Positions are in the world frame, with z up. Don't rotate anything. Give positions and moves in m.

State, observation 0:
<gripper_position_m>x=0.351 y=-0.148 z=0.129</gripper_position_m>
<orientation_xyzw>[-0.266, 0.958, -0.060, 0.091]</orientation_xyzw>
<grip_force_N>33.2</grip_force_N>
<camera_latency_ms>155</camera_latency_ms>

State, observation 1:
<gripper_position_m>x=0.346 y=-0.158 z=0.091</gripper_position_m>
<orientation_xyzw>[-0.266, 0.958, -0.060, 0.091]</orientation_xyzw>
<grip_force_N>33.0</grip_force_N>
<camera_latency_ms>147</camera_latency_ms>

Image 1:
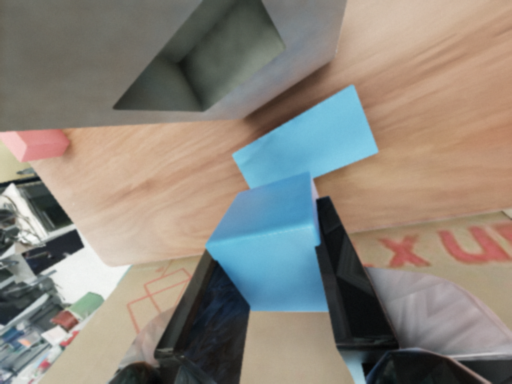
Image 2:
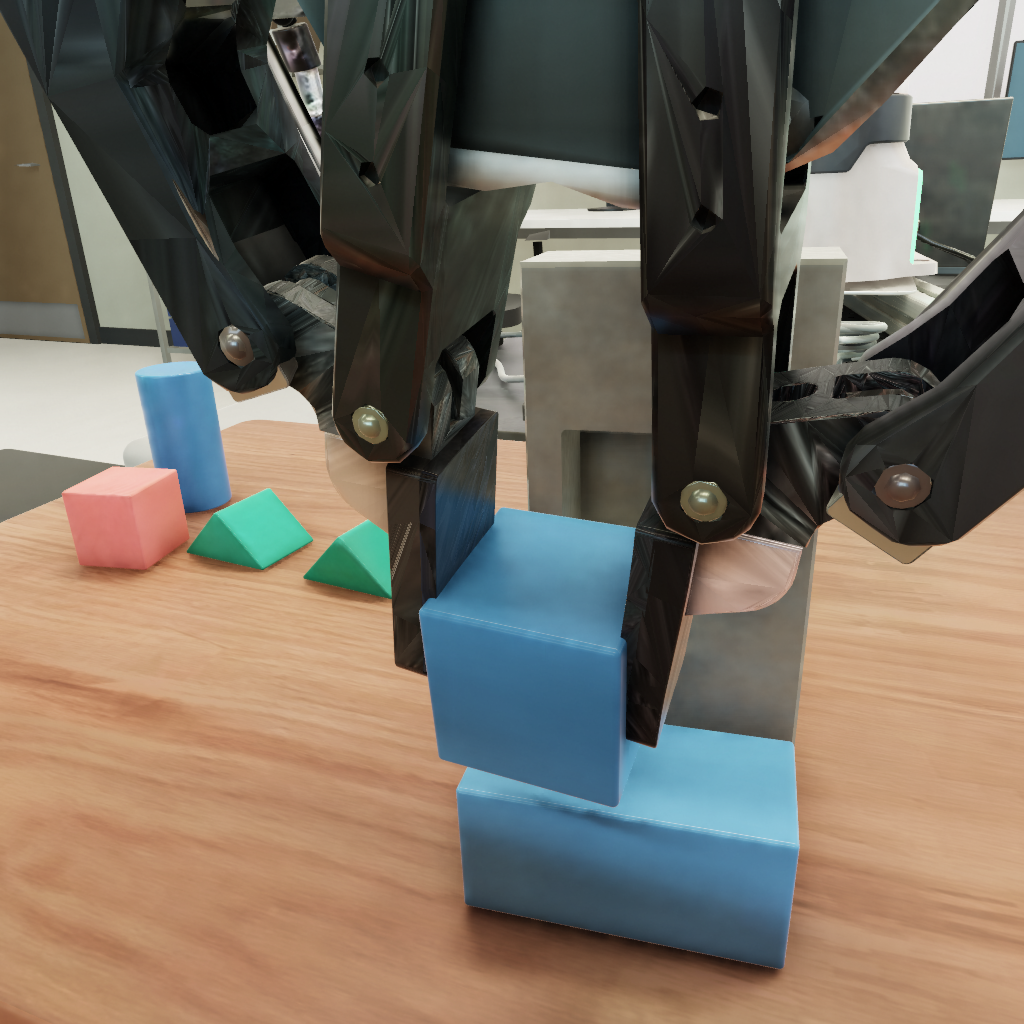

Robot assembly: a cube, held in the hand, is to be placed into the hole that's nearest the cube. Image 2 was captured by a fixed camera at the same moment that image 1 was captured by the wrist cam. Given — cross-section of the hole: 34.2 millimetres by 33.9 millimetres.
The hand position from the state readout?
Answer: x=0.346 y=-0.158 z=0.091
